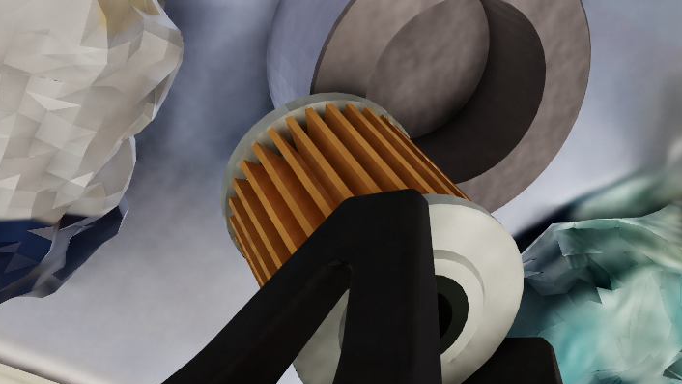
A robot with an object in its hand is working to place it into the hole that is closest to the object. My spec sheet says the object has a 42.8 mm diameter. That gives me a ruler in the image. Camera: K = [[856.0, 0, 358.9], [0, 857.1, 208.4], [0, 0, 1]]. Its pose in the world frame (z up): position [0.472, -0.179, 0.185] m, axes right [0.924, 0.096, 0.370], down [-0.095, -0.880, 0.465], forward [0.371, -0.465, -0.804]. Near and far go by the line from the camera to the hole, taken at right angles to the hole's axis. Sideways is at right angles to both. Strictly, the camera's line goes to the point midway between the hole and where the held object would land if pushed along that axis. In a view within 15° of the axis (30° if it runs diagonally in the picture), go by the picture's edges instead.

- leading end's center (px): (319, 187)
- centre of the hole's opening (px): (458, 95)
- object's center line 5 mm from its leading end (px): (327, 198)
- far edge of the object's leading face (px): (378, 239)
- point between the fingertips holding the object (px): (457, 275)
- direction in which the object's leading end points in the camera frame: [-0.37, -0.48, 0.80]
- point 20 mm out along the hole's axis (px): (504, 131)
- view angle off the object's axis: 34 degrees
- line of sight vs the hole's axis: 36 degrees
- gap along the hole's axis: 2.4 mm
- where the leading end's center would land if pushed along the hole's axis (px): (315, 182)
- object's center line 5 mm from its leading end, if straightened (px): (327, 197)

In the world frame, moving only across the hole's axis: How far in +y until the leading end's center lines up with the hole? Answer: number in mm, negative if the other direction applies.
18.2

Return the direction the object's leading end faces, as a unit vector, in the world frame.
[0.00, 0.01, -1.00]

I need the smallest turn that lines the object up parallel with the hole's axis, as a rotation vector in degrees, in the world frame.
[-1, 0, 0]

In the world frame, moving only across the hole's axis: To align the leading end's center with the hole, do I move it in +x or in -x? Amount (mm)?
+x, 31.7 mm
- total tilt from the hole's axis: 1 degree
